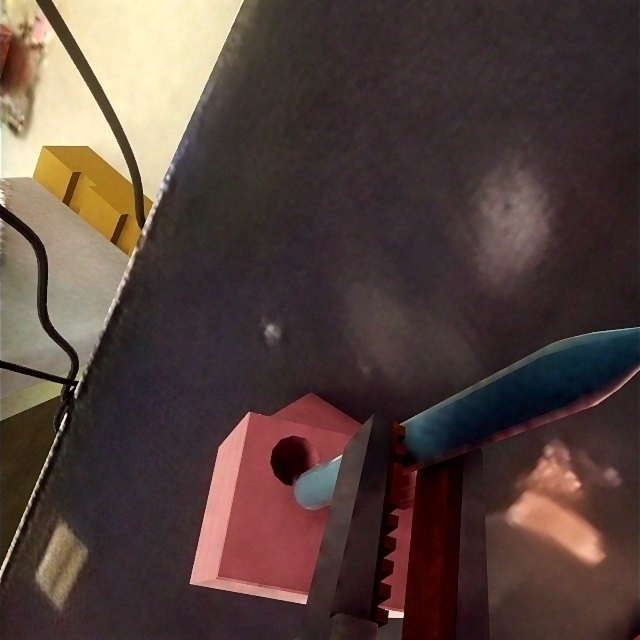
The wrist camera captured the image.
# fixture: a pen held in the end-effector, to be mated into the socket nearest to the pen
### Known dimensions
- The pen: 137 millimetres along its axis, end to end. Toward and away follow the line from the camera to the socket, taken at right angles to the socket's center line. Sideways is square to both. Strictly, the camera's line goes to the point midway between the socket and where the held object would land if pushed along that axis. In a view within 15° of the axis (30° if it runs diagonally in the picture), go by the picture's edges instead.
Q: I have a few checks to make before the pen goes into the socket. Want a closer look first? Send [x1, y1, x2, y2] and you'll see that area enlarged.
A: [220, 430, 410, 620]
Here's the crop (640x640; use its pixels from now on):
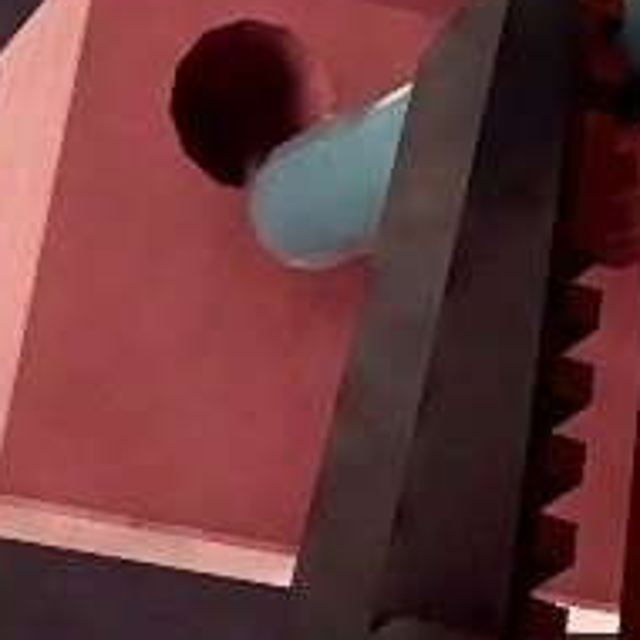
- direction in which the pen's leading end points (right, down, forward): [-0.31, 0.35, 0.88]
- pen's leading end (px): [306, 205]
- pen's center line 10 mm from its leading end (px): [341, 189]
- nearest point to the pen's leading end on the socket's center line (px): [274, 90]
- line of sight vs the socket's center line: 18.8°
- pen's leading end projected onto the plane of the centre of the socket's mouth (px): [284, 216]
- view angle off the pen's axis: 18.7°
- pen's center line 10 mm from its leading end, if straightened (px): [341, 188]
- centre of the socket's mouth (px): [253, 104]
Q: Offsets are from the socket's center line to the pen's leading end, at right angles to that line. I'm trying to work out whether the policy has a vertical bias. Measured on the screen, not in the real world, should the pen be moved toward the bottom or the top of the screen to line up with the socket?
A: Top
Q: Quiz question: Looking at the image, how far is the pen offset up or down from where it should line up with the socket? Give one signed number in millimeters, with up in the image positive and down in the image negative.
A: -10 mm
